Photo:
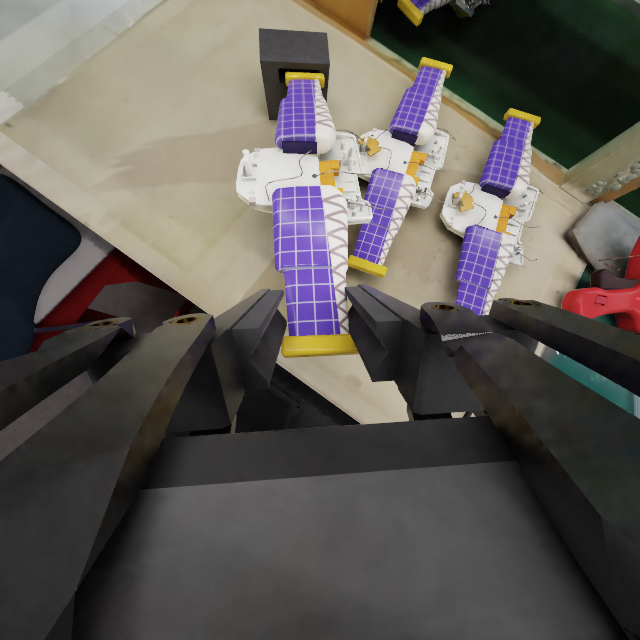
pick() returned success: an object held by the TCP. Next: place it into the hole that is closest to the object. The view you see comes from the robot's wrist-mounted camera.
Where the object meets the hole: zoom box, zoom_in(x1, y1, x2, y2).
zoom_in(240, 20, 440, 220)
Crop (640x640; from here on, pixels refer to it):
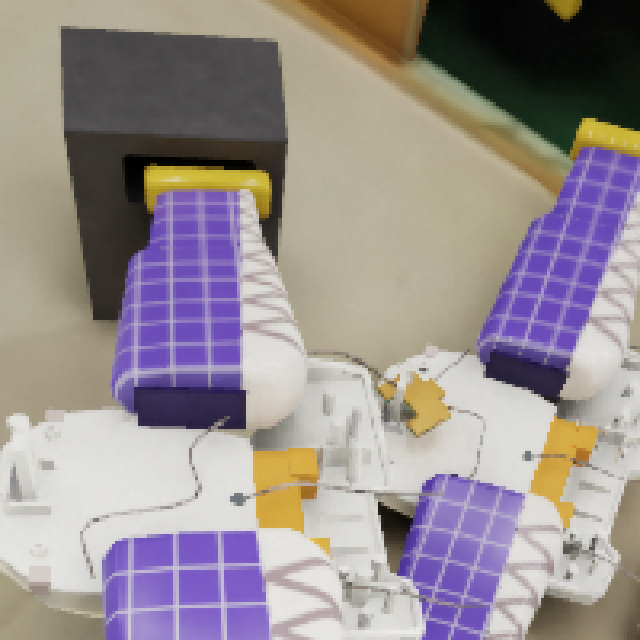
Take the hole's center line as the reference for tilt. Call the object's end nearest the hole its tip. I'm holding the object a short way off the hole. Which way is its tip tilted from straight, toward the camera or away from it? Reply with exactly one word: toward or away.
away
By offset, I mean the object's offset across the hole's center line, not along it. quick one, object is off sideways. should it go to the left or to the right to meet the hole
to the left
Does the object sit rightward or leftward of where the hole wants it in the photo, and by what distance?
Rightward, 5.8 mm
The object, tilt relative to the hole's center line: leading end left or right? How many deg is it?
0°
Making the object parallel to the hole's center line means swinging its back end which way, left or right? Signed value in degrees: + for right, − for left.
0
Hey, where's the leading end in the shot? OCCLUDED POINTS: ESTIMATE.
(207, 185)
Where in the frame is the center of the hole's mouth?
(189, 182)
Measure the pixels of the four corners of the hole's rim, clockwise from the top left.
(120, 154), (256, 160), (254, 208), (125, 202)
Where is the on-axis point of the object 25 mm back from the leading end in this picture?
(209, 223)
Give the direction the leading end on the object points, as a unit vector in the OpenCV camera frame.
[-0.06, -0.93, 0.37]
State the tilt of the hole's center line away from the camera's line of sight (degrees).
31
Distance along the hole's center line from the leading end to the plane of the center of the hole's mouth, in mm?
1.8 mm
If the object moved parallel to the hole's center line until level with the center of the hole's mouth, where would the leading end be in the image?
(207, 181)
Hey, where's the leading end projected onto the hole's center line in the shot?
(190, 186)
